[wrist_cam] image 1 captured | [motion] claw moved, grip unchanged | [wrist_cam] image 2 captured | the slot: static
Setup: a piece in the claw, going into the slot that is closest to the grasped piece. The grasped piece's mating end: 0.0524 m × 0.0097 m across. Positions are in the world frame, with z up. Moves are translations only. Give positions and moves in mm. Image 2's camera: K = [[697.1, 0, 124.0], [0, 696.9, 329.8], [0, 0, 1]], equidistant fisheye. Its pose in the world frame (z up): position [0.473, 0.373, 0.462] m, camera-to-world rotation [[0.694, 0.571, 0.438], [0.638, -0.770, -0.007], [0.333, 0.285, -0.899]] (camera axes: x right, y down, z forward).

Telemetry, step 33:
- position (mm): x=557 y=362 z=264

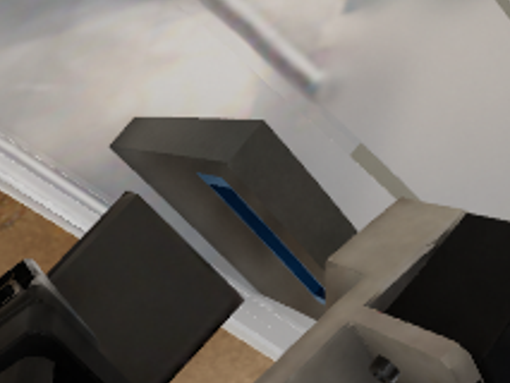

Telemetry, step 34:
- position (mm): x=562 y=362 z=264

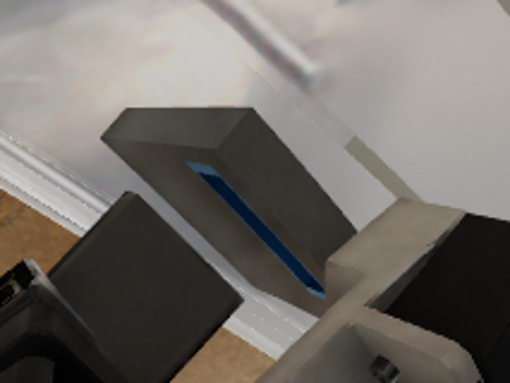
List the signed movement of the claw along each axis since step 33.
x=5 y=0 z=0
